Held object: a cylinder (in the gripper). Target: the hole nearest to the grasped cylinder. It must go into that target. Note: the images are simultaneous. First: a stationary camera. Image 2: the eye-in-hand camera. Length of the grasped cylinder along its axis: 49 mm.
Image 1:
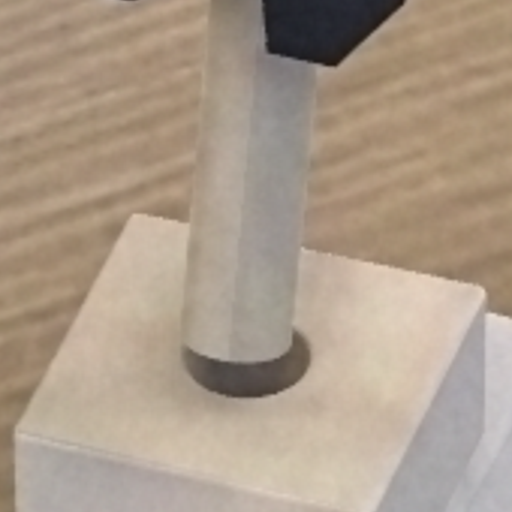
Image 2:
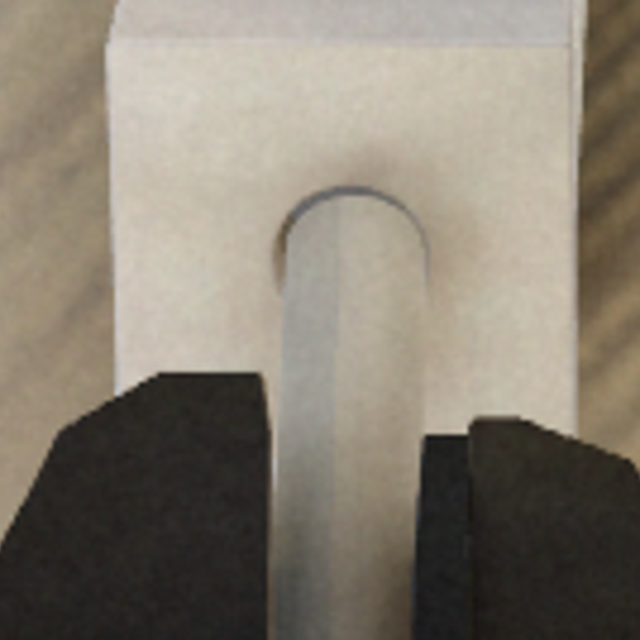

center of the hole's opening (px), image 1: (247, 355)
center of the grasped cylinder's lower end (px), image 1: (235, 338)
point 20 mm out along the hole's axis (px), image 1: (245, 154)
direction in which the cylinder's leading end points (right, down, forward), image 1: [-0.08, 0.91, 0.41]
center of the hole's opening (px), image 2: (349, 258)
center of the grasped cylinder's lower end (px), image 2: (355, 251)
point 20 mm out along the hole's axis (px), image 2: (345, 379)
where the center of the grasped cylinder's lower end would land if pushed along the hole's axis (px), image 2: (355, 235)
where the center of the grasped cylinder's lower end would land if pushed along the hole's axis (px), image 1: (235, 366)

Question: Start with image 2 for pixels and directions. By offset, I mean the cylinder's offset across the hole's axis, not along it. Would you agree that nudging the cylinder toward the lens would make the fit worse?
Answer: Yes

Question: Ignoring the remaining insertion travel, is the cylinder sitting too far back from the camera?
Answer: No.

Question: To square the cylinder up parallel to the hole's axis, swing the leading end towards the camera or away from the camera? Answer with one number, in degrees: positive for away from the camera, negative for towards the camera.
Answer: 15

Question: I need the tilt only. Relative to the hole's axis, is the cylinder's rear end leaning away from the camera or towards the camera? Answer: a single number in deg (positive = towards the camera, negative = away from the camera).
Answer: -15

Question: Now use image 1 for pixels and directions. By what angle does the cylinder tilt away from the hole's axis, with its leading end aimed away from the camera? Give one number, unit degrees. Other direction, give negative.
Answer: -14
